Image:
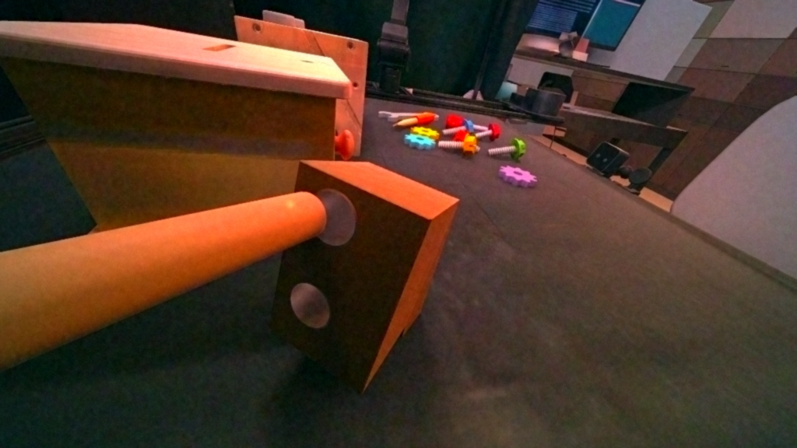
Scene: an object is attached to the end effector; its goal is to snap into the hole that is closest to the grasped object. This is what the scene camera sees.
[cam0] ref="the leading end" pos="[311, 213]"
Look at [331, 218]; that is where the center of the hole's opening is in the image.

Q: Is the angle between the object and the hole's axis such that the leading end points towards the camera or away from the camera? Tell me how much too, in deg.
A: 3° towards
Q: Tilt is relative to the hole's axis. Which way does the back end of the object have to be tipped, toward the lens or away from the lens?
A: Toward the lens
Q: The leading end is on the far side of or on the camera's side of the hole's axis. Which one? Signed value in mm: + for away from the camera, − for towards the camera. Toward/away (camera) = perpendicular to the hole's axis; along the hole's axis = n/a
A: 5.6
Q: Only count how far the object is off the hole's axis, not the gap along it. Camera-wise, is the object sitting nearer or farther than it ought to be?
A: farther
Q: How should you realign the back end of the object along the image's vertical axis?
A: Tilt it up
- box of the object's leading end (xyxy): [295, 191, 329, 233]
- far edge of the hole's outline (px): [310, 224]
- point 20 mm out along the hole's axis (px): [280, 233]
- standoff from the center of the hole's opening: 1.5 mm
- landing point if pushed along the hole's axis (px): [314, 212]
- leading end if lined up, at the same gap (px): [328, 219]
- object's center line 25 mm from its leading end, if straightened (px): [237, 230]
